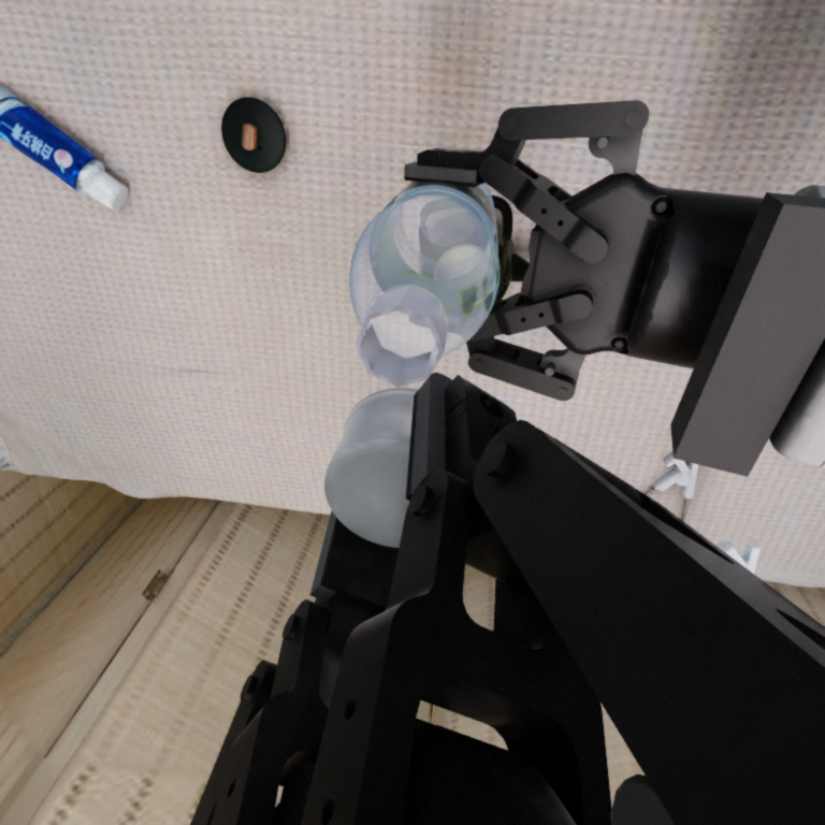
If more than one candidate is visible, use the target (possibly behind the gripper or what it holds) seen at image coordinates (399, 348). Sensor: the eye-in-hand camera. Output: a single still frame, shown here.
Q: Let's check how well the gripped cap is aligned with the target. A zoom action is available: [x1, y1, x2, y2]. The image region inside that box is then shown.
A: [270, 270, 570, 570]
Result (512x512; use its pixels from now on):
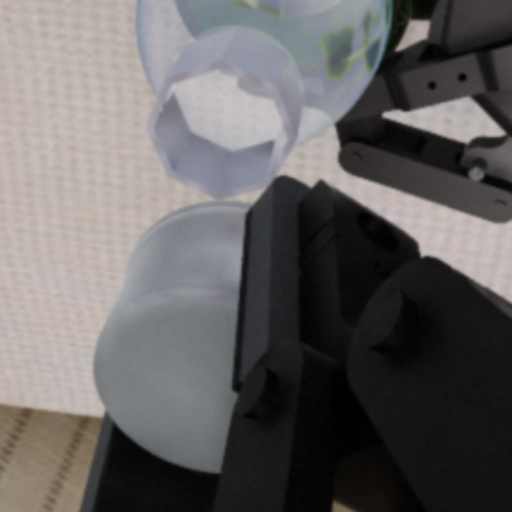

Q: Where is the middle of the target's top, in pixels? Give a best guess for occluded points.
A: (220, 133)

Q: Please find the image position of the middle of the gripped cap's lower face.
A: (235, 296)

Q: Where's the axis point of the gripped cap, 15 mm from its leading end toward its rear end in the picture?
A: (217, 360)

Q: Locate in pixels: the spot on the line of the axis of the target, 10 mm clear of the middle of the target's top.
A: (211, 159)

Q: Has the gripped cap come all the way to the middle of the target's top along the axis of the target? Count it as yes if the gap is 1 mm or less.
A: No

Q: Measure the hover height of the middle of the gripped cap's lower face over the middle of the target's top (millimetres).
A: 31.5

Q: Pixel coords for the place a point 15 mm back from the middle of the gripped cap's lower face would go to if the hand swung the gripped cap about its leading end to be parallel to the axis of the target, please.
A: (220, 360)

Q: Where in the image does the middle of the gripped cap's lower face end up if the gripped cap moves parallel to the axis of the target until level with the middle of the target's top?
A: (257, 196)

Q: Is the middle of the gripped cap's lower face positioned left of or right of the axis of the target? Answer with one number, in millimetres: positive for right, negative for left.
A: 9.6

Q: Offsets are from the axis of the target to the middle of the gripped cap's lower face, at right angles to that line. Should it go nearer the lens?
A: Yes
